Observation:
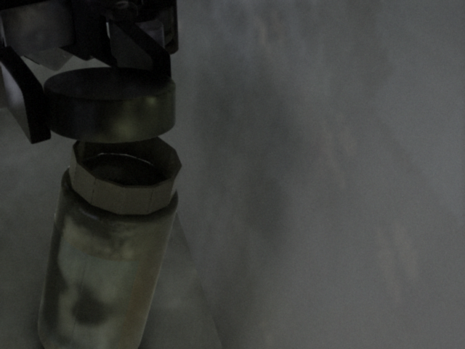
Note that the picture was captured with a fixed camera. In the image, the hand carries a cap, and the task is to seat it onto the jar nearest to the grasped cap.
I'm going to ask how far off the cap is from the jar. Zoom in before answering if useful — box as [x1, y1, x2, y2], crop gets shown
[0, 0, 290, 290]
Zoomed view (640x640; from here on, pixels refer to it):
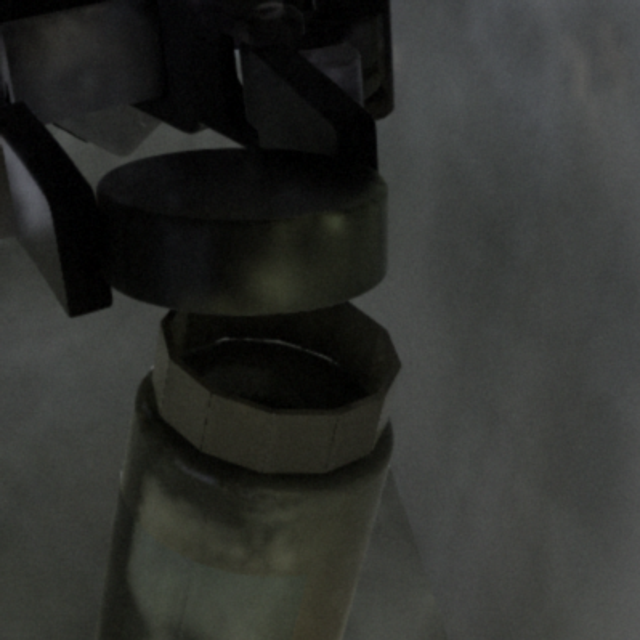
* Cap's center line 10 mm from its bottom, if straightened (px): x=256, y=215
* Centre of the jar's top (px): x=283, y=343
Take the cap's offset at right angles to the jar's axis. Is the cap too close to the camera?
No.
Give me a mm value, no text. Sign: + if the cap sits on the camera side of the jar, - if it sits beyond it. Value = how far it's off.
-2.8
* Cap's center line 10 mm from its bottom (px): x=245, y=208
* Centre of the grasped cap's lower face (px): x=246, y=270
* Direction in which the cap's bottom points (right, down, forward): [-0.04, 0.93, 0.38]
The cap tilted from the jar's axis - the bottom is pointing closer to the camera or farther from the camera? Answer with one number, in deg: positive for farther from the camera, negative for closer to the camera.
-12
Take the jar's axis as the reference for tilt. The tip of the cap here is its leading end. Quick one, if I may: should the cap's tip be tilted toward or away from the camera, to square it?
Away
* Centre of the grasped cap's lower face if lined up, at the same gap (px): x=294, y=289
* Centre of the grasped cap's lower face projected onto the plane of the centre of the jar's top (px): x=236, y=324
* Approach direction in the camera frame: [-0.24, 0.80, 0.54]
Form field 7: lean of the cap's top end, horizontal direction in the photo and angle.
Left, 11°
